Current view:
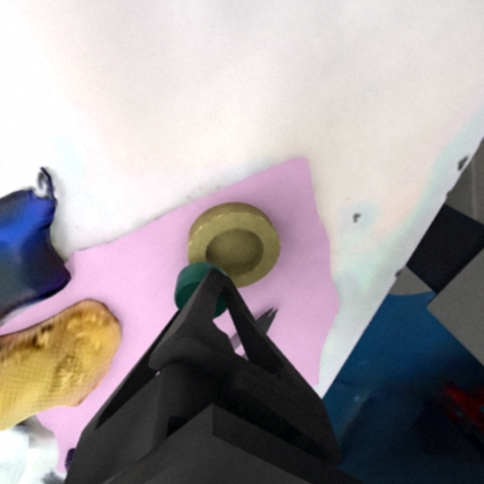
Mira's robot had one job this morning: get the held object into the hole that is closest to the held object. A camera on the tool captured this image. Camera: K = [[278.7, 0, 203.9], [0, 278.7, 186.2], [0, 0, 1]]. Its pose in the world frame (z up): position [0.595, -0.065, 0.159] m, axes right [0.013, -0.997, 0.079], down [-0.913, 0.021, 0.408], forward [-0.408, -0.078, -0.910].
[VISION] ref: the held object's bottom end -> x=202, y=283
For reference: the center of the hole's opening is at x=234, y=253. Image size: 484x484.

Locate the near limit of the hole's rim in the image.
x=230, y=228
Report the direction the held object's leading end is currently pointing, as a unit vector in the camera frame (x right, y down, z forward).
[0.03, -0.41, 0.91]
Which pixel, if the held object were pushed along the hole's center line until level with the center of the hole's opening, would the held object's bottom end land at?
x=202, y=278
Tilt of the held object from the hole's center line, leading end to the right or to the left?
right
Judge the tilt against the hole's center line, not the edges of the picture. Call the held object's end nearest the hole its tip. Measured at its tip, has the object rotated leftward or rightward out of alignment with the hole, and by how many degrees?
Rightward, 6°
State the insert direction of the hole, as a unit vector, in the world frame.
[0.00, 0.00, -1.00]
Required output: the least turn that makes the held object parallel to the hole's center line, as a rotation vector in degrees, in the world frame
[6, 0, 0]
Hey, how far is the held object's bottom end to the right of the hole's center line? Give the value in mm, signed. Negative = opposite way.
-23.5
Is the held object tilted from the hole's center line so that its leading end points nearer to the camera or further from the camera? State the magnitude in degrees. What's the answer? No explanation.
further, 1 degree
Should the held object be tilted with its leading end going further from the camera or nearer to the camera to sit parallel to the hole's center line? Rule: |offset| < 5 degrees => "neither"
neither
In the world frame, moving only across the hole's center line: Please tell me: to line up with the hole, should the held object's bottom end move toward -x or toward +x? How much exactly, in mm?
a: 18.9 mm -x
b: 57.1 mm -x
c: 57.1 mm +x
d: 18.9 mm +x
d
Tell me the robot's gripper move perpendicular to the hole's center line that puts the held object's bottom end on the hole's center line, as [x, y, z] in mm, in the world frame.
[18.9, -20.5, 0.0]
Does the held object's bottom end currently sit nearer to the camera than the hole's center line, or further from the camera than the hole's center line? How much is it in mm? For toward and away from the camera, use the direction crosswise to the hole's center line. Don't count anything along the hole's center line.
further, 15.0 mm
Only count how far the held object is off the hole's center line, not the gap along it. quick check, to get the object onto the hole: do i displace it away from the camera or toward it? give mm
toward the camera, 15.0 mm
